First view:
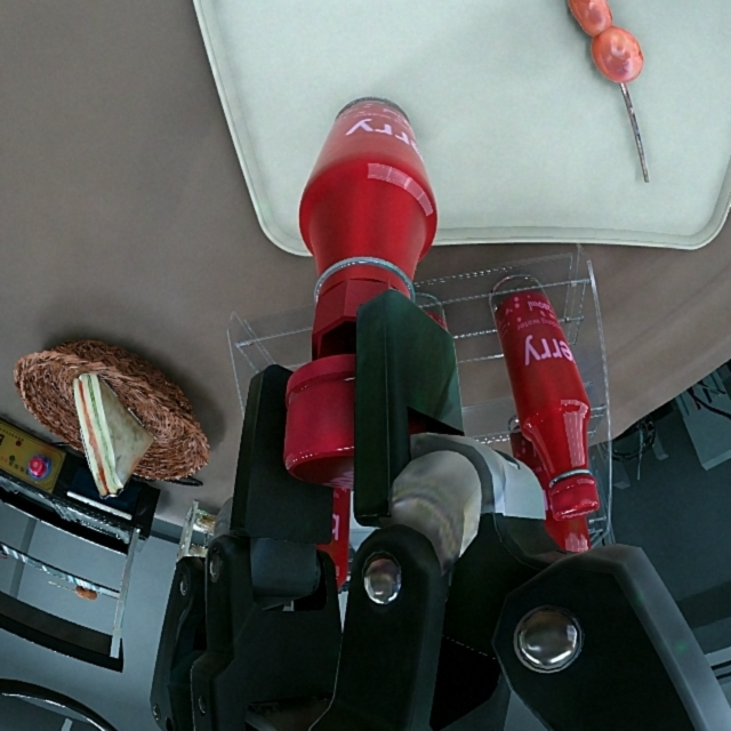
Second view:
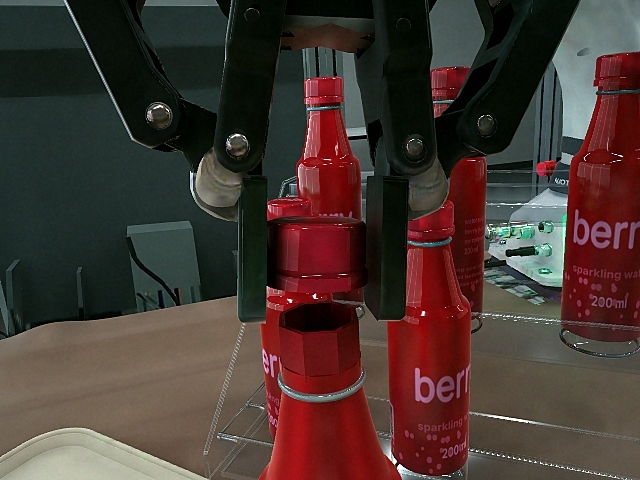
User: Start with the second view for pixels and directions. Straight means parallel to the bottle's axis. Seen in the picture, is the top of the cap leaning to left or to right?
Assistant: right
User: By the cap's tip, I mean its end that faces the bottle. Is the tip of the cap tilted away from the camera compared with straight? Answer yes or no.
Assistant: no
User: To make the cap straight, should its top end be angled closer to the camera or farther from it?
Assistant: It should be angled closer to the camera.
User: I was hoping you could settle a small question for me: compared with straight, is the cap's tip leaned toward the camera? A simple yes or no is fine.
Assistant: Yes
